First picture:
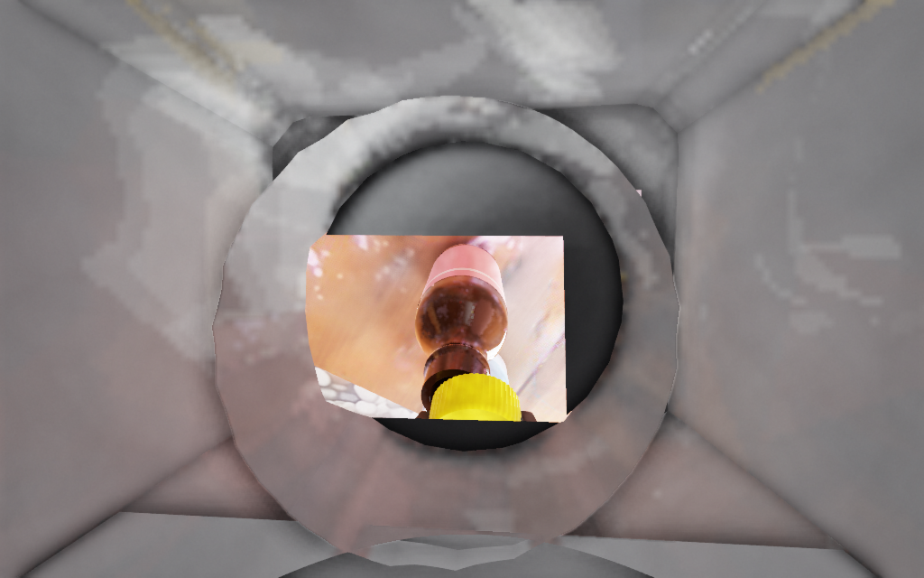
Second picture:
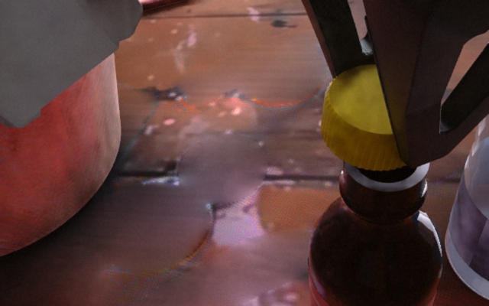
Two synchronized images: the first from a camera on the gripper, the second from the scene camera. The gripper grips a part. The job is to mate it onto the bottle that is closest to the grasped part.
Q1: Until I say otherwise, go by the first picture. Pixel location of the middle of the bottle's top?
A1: (454, 397)
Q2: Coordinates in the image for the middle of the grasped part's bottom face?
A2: (475, 406)
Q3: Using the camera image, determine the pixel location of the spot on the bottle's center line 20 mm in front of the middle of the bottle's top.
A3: (451, 441)
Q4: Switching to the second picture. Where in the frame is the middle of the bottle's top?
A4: (385, 157)
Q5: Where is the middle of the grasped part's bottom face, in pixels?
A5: (372, 131)
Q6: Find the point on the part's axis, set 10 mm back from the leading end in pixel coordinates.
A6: (377, 107)
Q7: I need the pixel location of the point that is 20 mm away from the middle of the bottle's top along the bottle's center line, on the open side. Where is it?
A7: (391, 110)
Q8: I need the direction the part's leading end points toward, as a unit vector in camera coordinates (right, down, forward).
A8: [0.01, 0.66, 0.75]
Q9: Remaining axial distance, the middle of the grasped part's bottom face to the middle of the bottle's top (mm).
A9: 4 mm
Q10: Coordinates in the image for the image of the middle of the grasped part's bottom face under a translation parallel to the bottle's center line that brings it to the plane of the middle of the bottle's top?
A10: (371, 140)
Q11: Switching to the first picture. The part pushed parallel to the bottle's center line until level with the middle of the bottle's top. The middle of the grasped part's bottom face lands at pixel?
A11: (475, 397)
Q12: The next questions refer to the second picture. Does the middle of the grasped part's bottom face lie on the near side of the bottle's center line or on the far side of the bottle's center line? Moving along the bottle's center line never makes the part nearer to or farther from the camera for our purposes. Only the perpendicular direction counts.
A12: far side
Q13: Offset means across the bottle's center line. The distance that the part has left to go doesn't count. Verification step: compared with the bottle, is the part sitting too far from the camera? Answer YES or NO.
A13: YES
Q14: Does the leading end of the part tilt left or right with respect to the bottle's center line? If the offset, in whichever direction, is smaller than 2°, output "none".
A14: left
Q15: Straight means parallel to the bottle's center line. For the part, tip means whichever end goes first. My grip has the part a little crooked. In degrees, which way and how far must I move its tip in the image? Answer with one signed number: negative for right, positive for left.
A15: -5°
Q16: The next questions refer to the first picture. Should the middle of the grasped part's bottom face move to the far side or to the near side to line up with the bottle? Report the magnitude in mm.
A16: 0 mm
